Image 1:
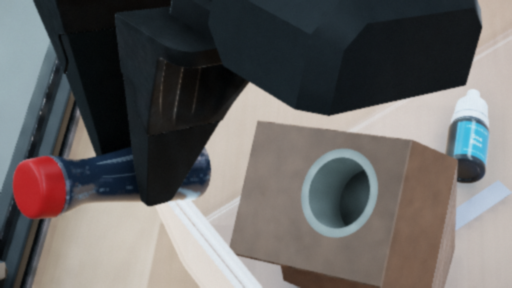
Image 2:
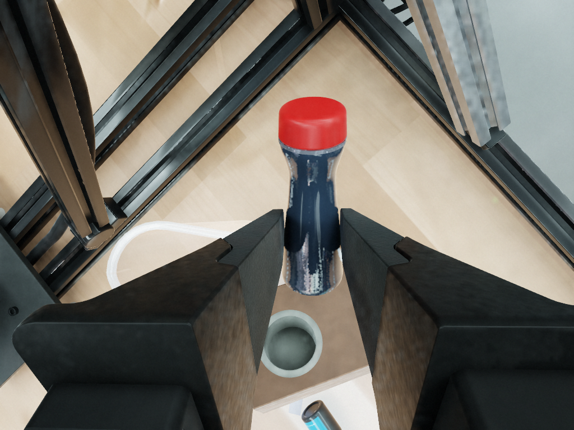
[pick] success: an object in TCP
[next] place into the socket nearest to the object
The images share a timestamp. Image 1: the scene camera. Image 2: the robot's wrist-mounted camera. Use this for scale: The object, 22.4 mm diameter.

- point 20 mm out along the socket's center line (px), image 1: (309, 183)
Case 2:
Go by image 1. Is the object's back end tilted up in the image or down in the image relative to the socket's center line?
down
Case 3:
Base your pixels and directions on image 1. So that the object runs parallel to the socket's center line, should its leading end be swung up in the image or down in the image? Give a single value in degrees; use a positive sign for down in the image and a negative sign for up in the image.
19
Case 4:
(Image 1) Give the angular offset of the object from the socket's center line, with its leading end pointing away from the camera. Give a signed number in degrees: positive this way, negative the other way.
-6
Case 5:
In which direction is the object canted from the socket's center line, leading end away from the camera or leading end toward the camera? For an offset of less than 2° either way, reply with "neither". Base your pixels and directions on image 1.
toward
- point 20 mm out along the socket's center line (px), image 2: (286, 332)
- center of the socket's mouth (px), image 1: (338, 192)
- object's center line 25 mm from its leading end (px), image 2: (312, 220)
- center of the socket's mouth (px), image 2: (289, 342)
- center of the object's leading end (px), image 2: (312, 273)
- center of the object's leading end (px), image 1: (190, 166)
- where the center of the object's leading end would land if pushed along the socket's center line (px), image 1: (302, 200)
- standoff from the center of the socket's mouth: 67.1 mm
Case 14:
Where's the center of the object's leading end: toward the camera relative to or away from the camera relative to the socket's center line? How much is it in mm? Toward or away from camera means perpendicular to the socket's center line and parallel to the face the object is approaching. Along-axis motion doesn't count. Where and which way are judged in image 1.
away, 14.8 mm
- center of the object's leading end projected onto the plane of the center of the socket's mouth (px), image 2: (314, 322)
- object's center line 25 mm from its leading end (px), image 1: (130, 175)
